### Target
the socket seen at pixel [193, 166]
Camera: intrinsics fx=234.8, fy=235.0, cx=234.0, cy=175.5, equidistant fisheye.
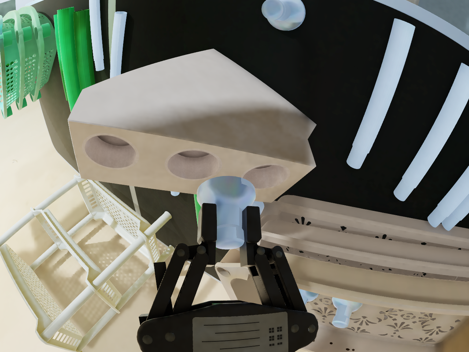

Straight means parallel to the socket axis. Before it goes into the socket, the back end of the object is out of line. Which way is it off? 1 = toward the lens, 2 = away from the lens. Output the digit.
1

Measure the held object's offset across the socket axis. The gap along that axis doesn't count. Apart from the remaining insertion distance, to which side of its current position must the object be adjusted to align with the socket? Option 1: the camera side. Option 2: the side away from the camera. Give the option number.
2

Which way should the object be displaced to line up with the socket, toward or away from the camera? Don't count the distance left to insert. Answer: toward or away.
away

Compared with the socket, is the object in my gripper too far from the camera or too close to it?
It's too close to the camera.

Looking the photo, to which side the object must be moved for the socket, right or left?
Left

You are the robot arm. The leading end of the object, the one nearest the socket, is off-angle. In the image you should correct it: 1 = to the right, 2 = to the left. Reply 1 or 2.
2

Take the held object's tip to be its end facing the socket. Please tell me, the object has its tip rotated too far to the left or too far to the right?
Too far to the right.

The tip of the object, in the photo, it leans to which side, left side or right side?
right
